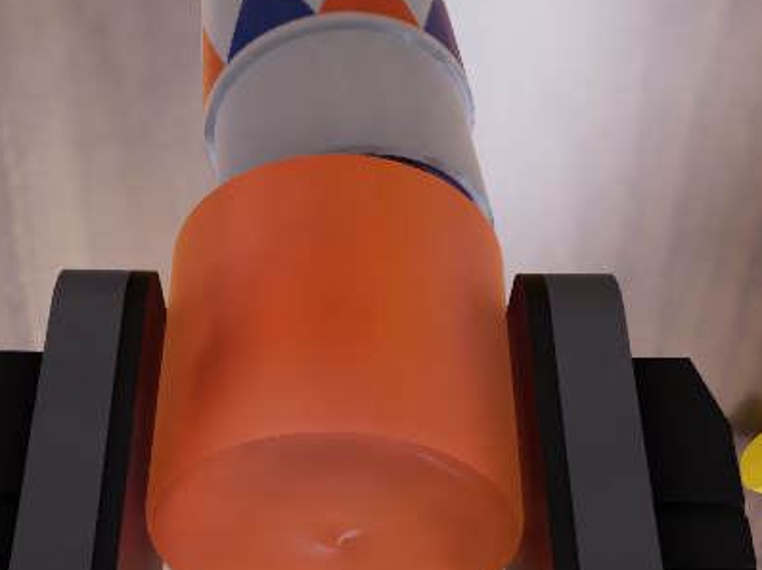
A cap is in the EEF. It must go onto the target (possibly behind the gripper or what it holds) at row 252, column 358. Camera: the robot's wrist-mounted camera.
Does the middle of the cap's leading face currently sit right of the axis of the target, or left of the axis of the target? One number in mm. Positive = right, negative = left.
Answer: -2.0
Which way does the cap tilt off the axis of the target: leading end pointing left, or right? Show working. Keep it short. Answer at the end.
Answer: Leading end at x=337, y=271
20 mm back along its center line: x=334, y=481
If it were straight, that would be at x=363, y=472
The difference has a component of 30.2 px left
At about 14.0 px/mm, that's 30.2 / 14.0 = 2.2 mm
Its back end leans asin(2.2 / 20) = 6° that way, so its leading end points right
Answer: Right
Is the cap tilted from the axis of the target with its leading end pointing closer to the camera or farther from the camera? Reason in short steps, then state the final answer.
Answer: If it were straight, the cap would be seen about 46° from end-on
It's seen about 49° from end-on
Its back end leans 49 - 46 = 3° farther from the camera, so its leading end points closer to the camera
Answer: Closer
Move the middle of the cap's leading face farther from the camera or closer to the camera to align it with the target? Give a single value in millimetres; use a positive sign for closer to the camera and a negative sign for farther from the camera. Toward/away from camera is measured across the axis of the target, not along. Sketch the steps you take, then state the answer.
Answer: Leading end at x=337, y=271, target at x=358, y=252
Gap along the axis ≈ 7.2 mm
Pushed straight on, it lands at x=329, y=211
Its miss has a component of 44.5 px closer to the camera
Scale that way ≈ 8.16 px/mm
Offset = 44.5 / 8.16 = 5.5 mm
Answer: -5.5
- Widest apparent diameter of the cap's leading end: 329 px
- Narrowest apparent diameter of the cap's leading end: 218 px
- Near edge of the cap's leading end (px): x=318, y=152
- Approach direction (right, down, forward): [-0.07, -0.63, 0.77]
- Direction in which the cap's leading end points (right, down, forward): [0.03, -0.68, 0.74]
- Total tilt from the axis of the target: 7°
